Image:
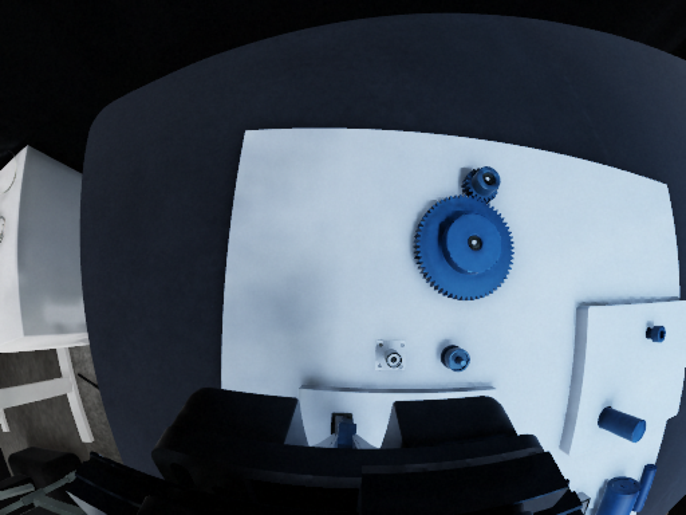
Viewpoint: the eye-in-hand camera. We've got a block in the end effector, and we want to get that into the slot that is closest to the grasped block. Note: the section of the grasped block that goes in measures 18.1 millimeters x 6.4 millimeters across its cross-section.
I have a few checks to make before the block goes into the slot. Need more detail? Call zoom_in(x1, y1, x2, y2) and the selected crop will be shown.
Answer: zoom_in(290, 350, 430, 490)
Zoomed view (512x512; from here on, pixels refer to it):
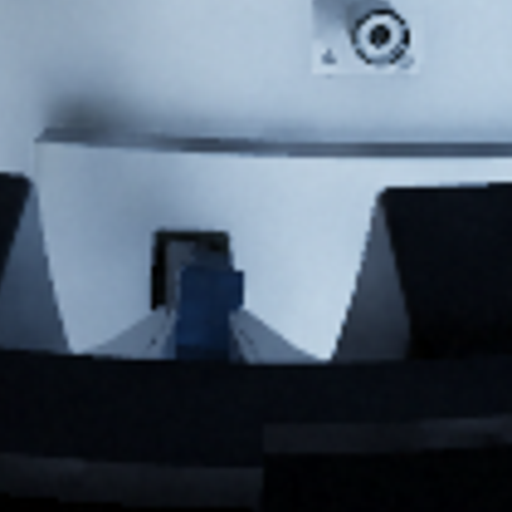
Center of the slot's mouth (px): [188, 297]
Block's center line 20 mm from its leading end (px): [201, 359]
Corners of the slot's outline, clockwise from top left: [167, 240], [216, 243], [209, 352], [161, 349]
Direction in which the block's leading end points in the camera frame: [0.02, 0.14, 0.99]
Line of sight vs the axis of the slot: 24 degrees
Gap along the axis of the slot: 1 mm
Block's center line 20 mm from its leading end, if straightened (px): [199, 358]
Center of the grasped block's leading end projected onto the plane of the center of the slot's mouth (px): [203, 299]
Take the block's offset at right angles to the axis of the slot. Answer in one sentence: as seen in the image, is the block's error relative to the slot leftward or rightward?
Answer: Its error is rightward.
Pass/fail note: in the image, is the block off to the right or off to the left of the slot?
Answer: Off to the right
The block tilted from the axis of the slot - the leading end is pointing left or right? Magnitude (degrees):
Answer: Left, 1 degree
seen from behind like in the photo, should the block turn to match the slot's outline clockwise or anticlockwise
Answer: anticlockwise
